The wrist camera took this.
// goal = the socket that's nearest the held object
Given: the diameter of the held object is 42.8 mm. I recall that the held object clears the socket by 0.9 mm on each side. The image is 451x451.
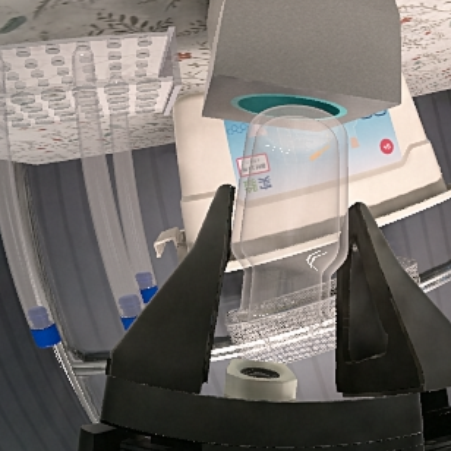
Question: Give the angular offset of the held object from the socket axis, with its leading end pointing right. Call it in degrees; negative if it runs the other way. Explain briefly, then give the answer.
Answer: Leading end at (297, 128)
50 mm back along its center line: (289, 243)
If it were straight, that would be at (289, 244)
The difference has a component of 0.8 px left
At about 2.54 px/mm, that's 0.8 / 2.54 = 0.3 mm
Its tail end leans asin(0.3 / 50) = 0° that way
Answer: 0

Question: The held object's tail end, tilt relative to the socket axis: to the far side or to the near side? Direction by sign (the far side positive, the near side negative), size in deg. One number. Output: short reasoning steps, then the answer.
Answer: If it were straight, the held object would be seen about 81° from end-on
It's seen about 59° from end-on
Its tail end leans 81 - 59 = 22° to the near side, so its leading end points to the far side
Answer: -22

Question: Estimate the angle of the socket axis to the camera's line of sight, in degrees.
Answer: 78

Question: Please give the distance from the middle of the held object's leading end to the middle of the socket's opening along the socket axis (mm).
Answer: 8.1
